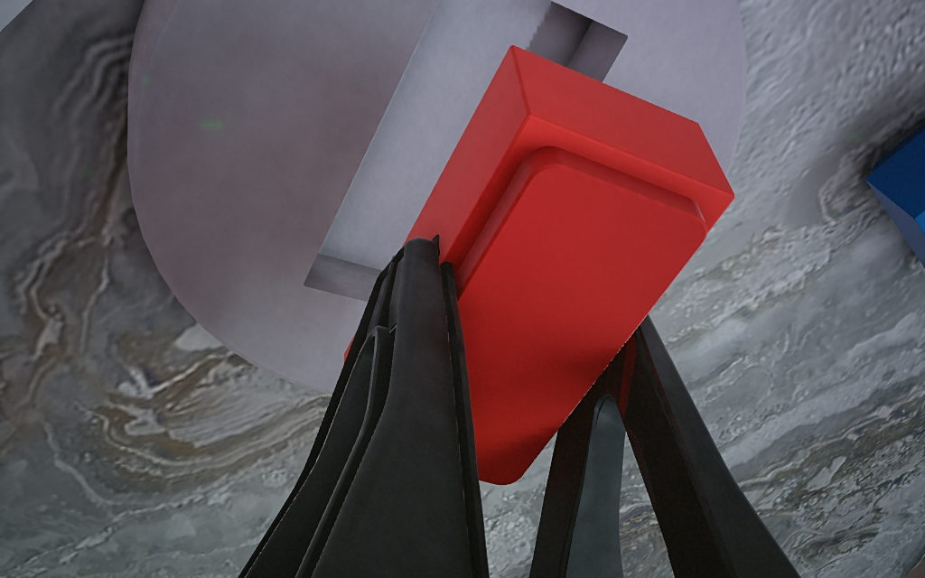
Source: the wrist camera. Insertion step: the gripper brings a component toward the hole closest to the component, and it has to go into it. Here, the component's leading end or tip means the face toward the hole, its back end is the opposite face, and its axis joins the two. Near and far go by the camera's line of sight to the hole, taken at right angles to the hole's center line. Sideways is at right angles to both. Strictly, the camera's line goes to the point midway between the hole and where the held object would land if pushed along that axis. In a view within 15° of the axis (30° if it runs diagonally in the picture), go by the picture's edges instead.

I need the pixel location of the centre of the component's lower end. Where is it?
x=507, y=248

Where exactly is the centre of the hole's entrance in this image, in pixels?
x=460, y=165

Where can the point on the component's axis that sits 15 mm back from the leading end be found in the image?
x=517, y=308

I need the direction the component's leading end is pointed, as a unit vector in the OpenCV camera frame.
[-0.07, -0.64, 0.76]

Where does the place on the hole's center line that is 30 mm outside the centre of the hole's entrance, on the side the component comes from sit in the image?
x=508, y=250

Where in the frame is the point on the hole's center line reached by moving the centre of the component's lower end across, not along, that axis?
x=510, y=255

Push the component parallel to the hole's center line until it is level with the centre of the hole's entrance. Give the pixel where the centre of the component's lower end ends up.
x=456, y=158

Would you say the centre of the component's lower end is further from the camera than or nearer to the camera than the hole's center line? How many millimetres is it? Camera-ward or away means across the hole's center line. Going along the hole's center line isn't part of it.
2 mm nearer

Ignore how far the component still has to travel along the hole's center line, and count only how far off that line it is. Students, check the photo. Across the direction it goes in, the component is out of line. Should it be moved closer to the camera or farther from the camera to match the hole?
Farther

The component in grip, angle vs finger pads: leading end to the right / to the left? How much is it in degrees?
2° right

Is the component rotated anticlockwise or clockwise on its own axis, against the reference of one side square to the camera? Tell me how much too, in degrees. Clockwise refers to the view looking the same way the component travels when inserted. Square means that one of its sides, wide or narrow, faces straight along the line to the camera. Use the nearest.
35° clockwise

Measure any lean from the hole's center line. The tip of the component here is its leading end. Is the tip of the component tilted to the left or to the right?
The tip is tilted to the right.

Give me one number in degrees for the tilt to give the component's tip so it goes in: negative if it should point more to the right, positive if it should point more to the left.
+12°

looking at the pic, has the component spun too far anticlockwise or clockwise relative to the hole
anticlockwise

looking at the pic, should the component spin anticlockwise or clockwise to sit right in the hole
clockwise
